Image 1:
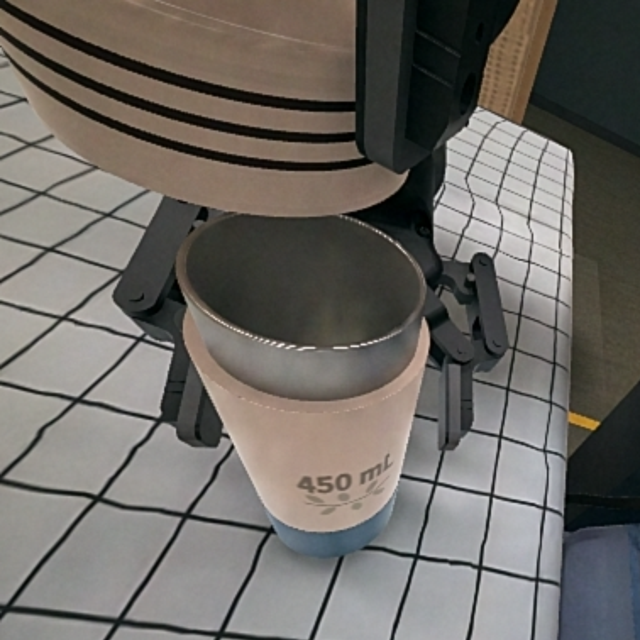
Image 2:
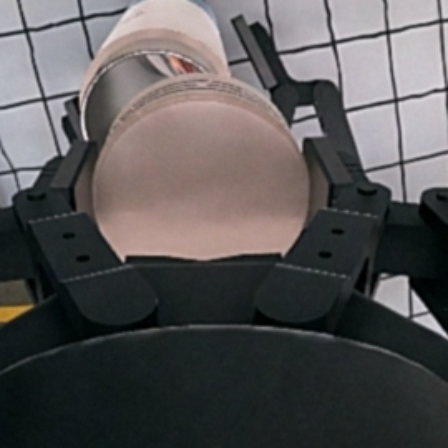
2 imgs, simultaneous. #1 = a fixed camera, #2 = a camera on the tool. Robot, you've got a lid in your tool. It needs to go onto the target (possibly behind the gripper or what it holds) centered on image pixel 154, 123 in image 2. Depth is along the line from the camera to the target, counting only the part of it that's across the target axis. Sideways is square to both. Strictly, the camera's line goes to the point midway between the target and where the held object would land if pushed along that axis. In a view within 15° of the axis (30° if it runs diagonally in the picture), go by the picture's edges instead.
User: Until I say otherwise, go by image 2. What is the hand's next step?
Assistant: Tilt the lid's rear end 3° to the far side, pivoting on its leading end. Shift the lid 16.4 mm left and 5.3 mm to the near side. Then guide it straight on.
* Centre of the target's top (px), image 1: (317, 269)
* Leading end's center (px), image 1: (253, 120)
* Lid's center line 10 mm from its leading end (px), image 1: (242, 63)
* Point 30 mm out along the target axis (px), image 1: (306, 146)
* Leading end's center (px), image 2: (199, 167)
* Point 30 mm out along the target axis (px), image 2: (149, 154)
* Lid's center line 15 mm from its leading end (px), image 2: (200, 184)
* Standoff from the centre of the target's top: 25.9 mm
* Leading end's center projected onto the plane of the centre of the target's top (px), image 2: (198, 138)
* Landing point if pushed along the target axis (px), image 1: (272, 229)
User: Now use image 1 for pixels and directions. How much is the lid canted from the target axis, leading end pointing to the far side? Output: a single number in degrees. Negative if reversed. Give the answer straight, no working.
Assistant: 2
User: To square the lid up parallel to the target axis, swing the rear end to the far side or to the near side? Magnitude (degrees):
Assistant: Far side, 2°
